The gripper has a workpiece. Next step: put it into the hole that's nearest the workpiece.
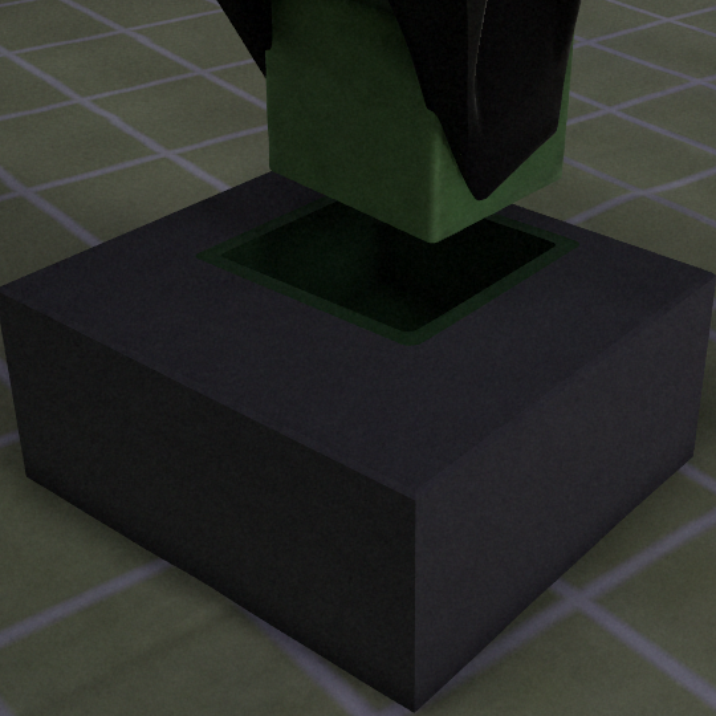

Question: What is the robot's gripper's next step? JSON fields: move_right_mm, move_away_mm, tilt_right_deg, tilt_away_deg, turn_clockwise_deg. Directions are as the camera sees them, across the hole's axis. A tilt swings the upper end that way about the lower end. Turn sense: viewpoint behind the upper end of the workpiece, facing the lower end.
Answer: {"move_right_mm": -4.3, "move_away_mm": -4.7, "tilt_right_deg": -3, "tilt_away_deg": 2, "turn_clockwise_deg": -1}

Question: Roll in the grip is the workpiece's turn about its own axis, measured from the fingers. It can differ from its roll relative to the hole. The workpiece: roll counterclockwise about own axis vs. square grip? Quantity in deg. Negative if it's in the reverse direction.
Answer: -1

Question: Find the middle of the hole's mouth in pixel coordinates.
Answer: (391, 249)

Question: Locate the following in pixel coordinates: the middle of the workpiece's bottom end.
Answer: (417, 172)

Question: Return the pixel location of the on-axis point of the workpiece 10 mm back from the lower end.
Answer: (421, 117)

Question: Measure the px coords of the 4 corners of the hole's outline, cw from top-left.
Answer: (218, 255), (378, 180), (558, 244), (408, 335)

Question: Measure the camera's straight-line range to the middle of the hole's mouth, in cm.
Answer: 22.7 cm

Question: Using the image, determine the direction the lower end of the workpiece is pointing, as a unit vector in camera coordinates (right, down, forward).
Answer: [-0.09, 0.85, 0.52]

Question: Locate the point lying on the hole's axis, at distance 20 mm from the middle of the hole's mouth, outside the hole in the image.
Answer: (391, 138)

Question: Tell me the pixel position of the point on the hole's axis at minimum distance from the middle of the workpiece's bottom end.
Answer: (391, 184)

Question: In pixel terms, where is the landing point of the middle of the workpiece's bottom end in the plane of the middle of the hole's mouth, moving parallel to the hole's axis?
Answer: (417, 237)
